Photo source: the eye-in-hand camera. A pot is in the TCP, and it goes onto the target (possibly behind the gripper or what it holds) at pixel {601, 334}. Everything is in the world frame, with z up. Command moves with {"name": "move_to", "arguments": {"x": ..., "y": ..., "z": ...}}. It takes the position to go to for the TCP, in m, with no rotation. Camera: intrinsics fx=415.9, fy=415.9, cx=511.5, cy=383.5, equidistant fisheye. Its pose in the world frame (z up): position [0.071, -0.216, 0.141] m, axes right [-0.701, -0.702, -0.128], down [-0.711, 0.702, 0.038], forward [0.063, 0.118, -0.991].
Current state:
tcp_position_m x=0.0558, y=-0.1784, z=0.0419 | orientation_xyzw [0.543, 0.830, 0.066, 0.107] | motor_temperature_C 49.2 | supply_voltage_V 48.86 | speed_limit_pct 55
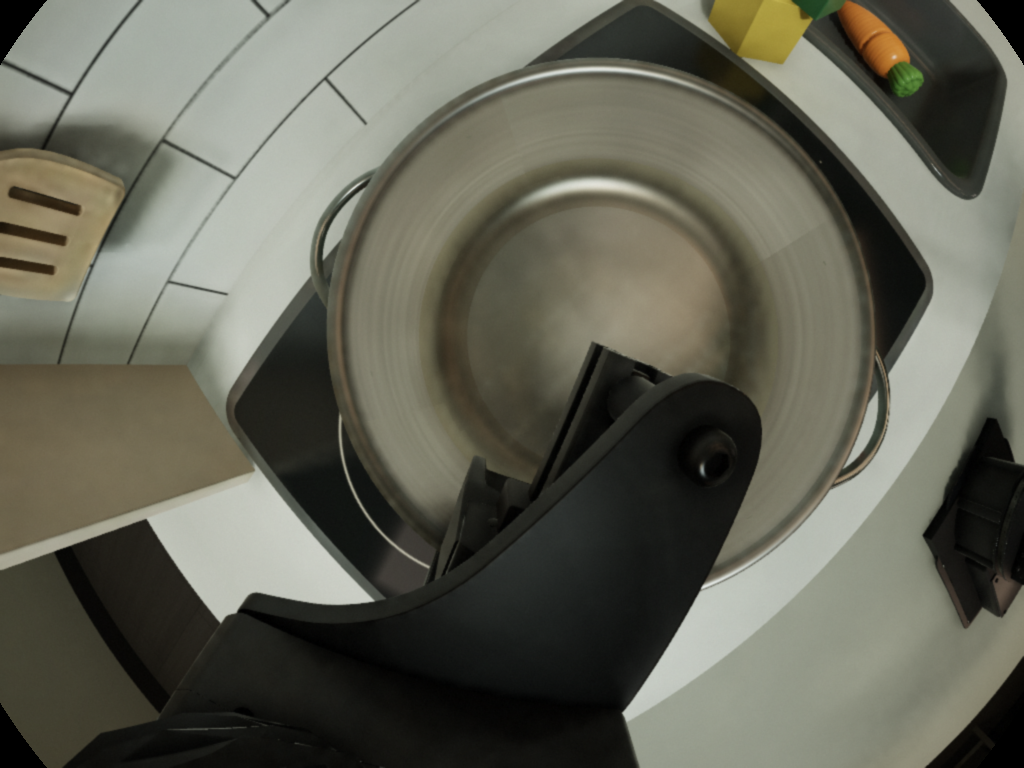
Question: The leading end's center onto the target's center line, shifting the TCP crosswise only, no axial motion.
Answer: {"name": "move_to", "arguments": {"x": 0.0556, "y": -0.1794, "z": 0.0419}}
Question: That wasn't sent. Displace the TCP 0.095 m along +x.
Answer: {"name": "move_to", "arguments": {"x": 0.1508, "y": -0.1784, "z": 0.0419}}
